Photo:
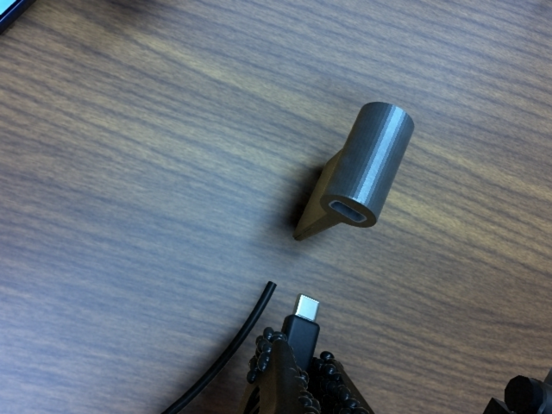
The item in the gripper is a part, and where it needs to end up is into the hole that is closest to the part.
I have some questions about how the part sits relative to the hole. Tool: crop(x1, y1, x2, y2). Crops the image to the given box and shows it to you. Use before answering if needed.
crop(220, 130, 450, 360)
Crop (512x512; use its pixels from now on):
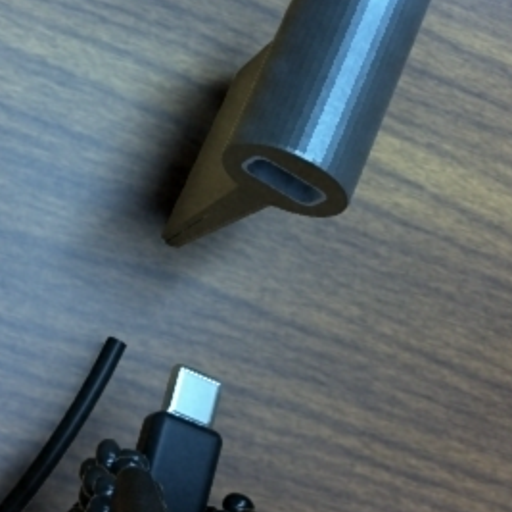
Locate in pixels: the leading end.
(199, 371)
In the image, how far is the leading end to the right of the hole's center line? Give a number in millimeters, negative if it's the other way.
0
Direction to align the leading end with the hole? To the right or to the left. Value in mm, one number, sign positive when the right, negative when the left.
0
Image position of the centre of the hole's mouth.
(283, 181)
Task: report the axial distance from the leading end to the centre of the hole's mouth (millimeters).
34
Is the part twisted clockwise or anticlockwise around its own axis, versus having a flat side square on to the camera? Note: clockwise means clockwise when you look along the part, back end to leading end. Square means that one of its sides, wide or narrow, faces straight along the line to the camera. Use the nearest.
Clockwise
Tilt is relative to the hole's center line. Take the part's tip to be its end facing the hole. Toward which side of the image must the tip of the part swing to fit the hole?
Right
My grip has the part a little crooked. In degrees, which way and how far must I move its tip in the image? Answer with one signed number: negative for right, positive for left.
-8°
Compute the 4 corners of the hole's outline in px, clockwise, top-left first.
(242, 168), (261, 156), (326, 195), (305, 205)
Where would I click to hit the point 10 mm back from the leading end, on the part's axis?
(181, 438)
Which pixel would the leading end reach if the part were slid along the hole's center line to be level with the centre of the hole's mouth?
(283, 176)
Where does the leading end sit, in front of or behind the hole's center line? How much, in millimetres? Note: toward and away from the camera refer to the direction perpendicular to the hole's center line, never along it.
2 mm in front
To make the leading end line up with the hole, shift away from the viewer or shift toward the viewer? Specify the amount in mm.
2 mm away
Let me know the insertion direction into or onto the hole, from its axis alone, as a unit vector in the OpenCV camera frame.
[0.41, -0.83, 0.37]
